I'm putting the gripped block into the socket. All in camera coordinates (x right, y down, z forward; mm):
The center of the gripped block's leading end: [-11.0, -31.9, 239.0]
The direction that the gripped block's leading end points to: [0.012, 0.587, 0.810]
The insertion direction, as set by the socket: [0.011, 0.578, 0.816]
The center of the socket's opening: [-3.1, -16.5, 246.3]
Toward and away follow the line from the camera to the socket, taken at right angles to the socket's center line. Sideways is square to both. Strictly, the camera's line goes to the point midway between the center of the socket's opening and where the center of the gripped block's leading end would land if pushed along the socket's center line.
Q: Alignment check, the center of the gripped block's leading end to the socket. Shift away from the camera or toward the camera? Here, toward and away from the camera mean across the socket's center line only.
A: toward

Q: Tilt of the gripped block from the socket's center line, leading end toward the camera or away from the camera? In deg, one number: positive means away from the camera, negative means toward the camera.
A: -1

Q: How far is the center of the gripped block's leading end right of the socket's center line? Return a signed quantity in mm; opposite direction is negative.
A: -7.3
